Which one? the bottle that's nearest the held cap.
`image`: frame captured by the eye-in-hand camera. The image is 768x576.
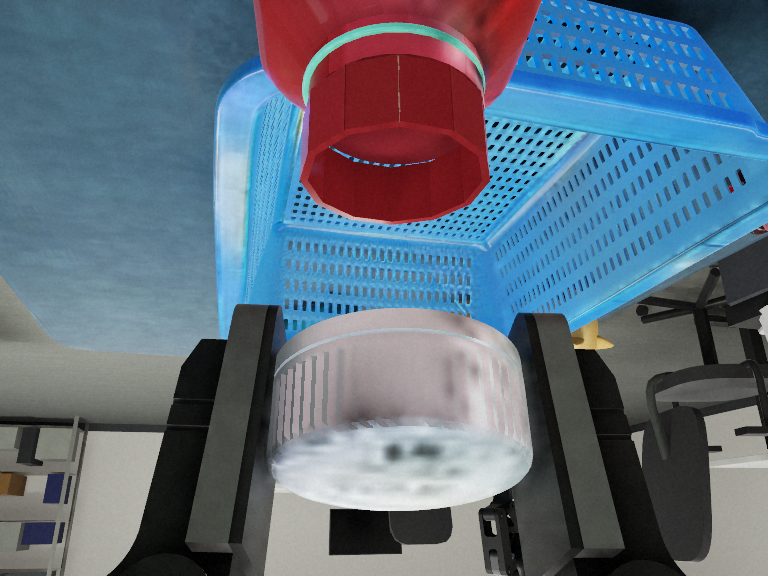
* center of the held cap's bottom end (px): (397, 375)
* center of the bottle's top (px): (395, 180)
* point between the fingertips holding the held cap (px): (397, 366)
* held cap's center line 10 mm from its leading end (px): (398, 433)
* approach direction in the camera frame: [-0.01, -0.93, 0.36]
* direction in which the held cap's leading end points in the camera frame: [-0.01, -0.81, 0.58]
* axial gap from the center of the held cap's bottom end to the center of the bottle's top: 35.0 mm
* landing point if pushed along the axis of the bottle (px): (393, 190)

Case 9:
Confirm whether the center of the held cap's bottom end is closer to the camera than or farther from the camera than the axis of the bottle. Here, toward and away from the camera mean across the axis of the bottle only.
farther

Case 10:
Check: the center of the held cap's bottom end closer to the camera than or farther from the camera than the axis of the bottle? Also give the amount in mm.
3.2 mm farther

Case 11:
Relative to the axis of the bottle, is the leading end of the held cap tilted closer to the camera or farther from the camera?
farther
